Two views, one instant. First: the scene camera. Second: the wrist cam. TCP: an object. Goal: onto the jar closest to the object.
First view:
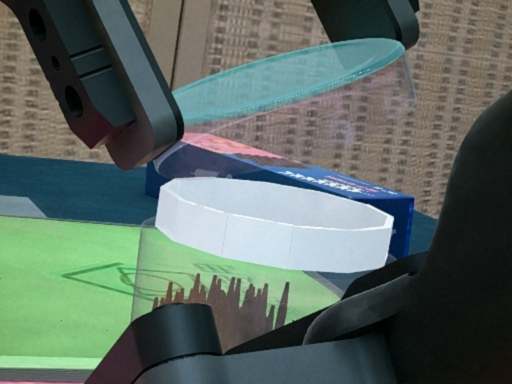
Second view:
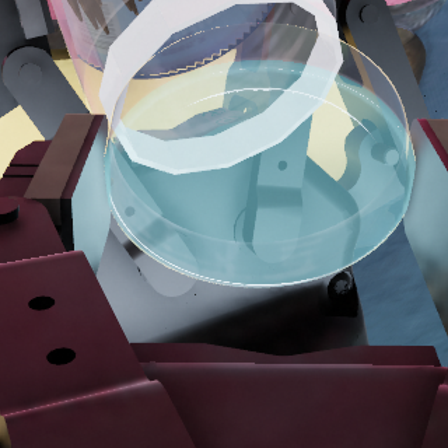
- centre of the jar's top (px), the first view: x=278, y=201
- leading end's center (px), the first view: x=285, y=133
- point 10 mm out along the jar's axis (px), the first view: x=285, y=153
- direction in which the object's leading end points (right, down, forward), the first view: [0.26, 0.93, 0.24]
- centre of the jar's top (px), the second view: x=231, y=92
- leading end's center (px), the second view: x=257, y=144
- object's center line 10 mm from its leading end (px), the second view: x=258, y=182
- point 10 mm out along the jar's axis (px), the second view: x=251, y=129
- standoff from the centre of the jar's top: 14 mm
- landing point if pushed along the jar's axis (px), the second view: x=229, y=91
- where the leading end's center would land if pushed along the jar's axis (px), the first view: x=275, y=200
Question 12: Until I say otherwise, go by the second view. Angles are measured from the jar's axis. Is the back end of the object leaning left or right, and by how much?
Left, 18°
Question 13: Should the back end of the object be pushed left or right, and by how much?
Right, 18°
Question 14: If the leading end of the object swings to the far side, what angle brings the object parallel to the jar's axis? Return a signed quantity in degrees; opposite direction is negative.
-17
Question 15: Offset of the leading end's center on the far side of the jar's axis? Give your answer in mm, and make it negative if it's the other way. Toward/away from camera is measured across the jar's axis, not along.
-1
